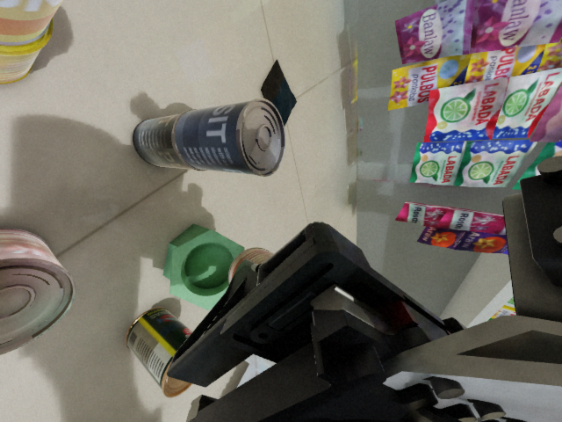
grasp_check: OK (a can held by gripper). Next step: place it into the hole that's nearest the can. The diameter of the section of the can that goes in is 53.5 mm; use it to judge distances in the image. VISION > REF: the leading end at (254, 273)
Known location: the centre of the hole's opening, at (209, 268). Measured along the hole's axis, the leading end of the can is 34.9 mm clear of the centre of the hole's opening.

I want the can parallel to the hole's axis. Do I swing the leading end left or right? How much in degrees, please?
Hard to tell from this view: probably between 3° left and 27° right. A closer look or another angle would help.
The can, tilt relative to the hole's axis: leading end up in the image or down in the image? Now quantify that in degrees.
Unclear from this view: probably between 10° up and 20° down. A closer look or another angle would help.
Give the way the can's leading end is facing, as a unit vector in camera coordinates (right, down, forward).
[-0.41, 0.05, 0.91]
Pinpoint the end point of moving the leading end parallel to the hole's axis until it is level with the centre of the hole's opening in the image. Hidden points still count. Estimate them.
(248, 268)
